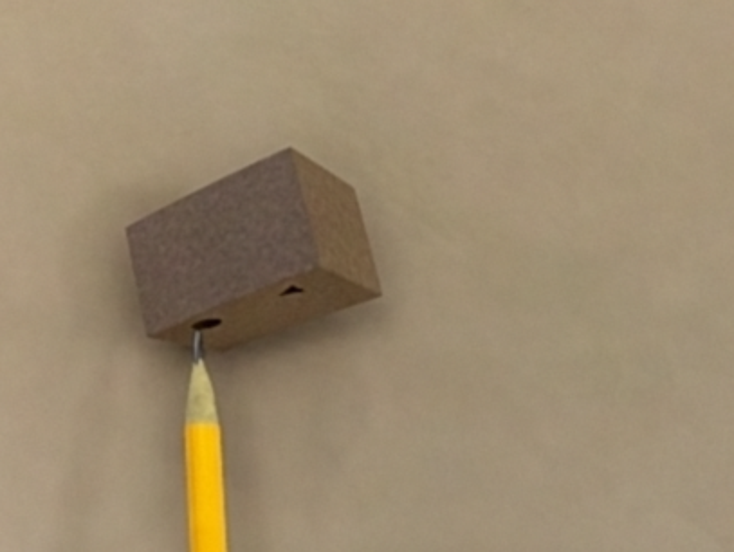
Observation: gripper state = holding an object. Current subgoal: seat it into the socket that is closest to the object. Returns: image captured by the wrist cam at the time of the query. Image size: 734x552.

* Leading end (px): (197, 329)
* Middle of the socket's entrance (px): (206, 324)
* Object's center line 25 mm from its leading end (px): (202, 425)
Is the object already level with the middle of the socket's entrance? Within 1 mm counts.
Yes
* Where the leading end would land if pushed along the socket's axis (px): (196, 325)
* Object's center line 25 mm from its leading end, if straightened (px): (218, 431)
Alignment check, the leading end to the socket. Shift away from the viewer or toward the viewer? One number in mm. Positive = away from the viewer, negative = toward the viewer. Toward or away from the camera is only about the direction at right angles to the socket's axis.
0.3
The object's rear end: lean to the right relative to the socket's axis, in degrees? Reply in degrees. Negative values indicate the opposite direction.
-7.2
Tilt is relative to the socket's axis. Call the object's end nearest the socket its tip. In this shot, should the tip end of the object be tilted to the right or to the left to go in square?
It should be tilted to the left.
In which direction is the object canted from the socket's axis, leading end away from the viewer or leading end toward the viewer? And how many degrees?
14.6° away
